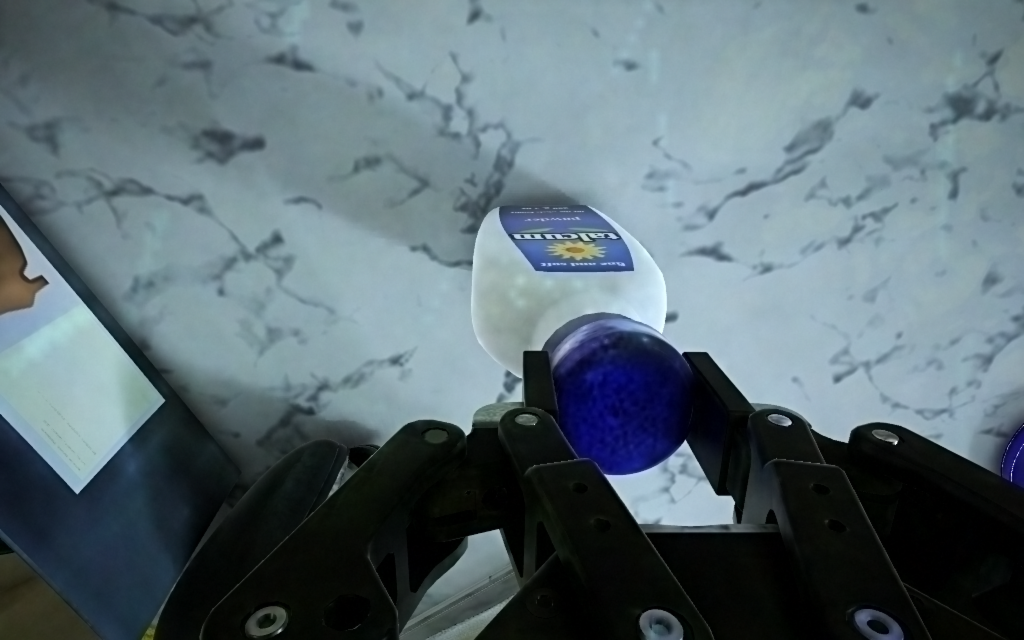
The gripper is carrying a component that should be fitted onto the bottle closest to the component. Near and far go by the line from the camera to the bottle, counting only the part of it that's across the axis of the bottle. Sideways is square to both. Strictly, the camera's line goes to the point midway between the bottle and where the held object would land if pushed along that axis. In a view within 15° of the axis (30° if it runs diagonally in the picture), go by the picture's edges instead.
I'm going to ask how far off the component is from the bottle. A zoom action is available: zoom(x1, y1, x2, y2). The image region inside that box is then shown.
zoom(500, 280, 720, 500)
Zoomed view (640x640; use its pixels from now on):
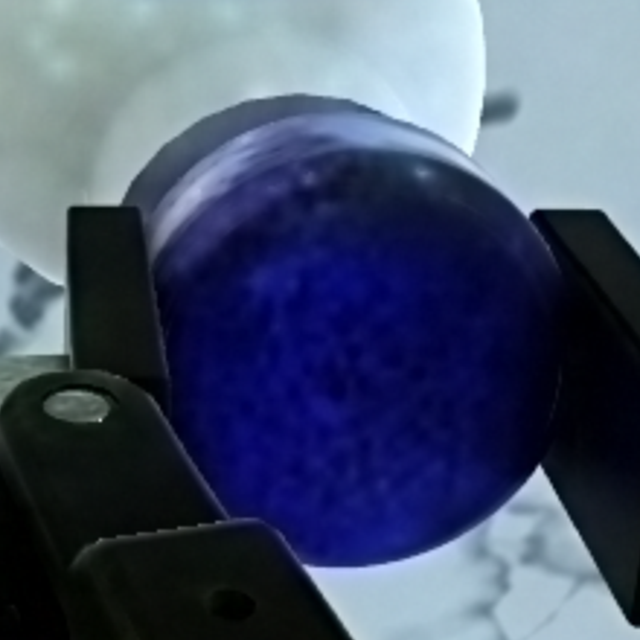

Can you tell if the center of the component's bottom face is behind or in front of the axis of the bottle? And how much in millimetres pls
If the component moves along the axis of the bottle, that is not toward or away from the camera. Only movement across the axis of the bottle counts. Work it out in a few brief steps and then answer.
Leading end at (326, 310), bottle at (283, 263)
Gap along the axis ≈ 7.5 mm
Pushed straight on, it lands at (309, 274)
Its miss has a component of 21.1 px away from the viewer
Scale that way ≈ 8.75 px/mm
Offset = 21.1 / 8.75 = 2.4 mm
Answer: behind, 2.4 mm

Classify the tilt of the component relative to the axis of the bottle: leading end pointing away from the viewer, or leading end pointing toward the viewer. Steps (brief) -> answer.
Leading end at (326, 310)
10 mm back along its center line: (346, 350)
If it were straight, that would be at (352, 362)
The difference has a component of 12.9 px toward the viewer
At about 9.4 px/mm, that's 12.9 / 9.4 = 1.4 mm
Its back end leans asin(1.4 / 10) = 8° that way, so its leading end points away from the viewer
Answer: away

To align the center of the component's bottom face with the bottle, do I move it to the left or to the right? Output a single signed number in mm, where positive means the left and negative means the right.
1.9
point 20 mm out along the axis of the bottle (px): (329, 364)
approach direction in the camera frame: [-0.07, -0.37, 0.92]
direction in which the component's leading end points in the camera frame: [-0.02, -0.26, 0.97]
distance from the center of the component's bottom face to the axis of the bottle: 3.1 mm
